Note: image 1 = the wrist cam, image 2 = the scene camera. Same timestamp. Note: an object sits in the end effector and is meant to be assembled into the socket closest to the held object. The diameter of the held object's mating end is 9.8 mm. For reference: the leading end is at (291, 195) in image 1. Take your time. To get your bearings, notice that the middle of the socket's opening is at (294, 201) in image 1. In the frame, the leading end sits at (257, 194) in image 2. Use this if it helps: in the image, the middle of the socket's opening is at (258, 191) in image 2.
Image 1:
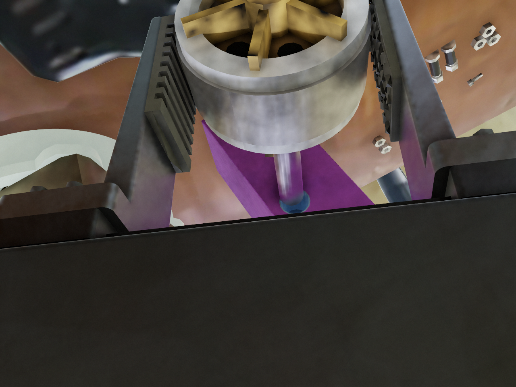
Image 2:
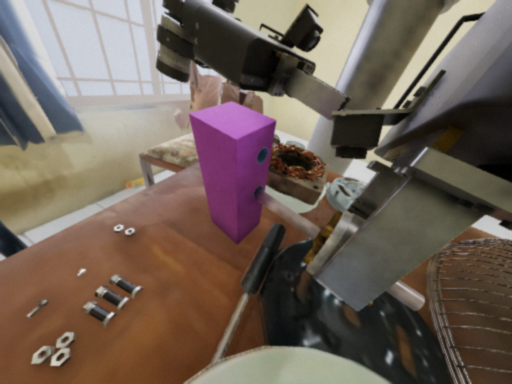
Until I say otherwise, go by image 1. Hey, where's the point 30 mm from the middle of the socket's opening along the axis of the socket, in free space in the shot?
(290, 157)
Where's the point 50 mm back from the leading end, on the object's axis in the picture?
(282, 116)
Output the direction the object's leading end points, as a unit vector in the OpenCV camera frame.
[0.12, 0.53, 0.84]
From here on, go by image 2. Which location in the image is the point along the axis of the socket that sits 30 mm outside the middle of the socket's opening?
(287, 211)
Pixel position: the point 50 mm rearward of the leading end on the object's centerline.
(308, 228)
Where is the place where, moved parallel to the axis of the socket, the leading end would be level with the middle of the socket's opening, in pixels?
(257, 193)
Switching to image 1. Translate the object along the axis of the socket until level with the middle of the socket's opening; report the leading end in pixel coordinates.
(291, 195)
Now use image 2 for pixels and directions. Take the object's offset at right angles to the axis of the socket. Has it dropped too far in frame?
Yes
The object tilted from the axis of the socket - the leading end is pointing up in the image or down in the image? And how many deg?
0°
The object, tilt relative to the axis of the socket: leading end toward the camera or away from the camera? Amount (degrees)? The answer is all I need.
0°
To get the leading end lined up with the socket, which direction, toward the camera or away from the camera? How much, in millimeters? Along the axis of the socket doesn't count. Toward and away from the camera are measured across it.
Toward, 2.0 mm
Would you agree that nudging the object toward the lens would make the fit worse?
No
